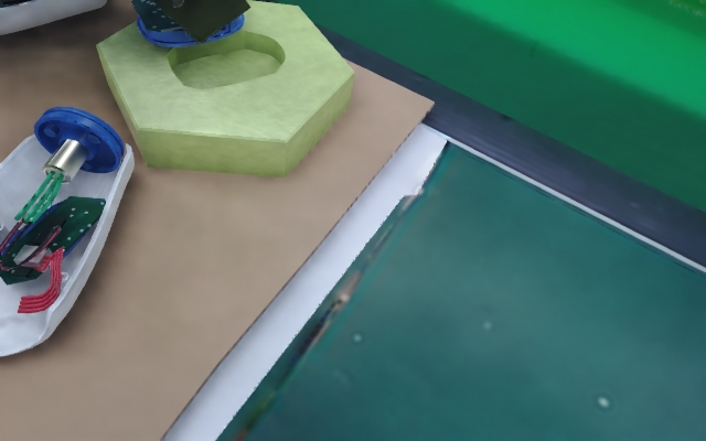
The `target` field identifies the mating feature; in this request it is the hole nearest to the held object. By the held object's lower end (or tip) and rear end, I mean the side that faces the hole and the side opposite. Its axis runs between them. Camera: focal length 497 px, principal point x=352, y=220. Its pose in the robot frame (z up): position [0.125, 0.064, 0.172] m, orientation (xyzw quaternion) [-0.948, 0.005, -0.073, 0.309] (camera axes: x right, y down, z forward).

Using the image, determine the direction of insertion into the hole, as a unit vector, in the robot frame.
[0.00, 0.00, -1.00]

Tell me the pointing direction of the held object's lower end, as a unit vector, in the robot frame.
[0.00, -0.01, -1.00]

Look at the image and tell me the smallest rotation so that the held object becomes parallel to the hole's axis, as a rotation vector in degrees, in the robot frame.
[0, 0, 0]

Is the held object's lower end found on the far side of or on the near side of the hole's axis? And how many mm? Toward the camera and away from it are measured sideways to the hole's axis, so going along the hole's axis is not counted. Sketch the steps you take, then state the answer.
Lower end at x=194, y=27, hole at x=229, y=57
Gap along the axis ≈ 1.3 mm
Pushed straight in, it lands at x=194, y=29
Its miss has a component of 28.9 px to the far side
Scale that way ≈ 1.33 px/mm
Offset = 28.9 / 1.33 = 21.7 mm
Answer: far side, 21.7 mm

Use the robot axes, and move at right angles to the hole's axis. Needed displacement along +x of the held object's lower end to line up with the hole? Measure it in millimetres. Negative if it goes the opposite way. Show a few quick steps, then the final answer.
Move right ≈ 14.0 mm, along [0.99, 0.17, 0.00]
Move to the far side ≈ -21.7 mm, along [-0.17, 0.99, 0.00]
x: 14.0 × 0.99 + -21.7 × -0.17 = 17.5 mm
Answer: +17.5

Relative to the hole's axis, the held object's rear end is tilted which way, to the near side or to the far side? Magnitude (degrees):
0°

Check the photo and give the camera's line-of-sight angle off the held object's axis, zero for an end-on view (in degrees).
57°

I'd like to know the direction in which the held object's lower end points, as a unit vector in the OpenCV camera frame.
[-0.13, 0.59, 0.79]

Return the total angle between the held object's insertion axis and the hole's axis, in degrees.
1°
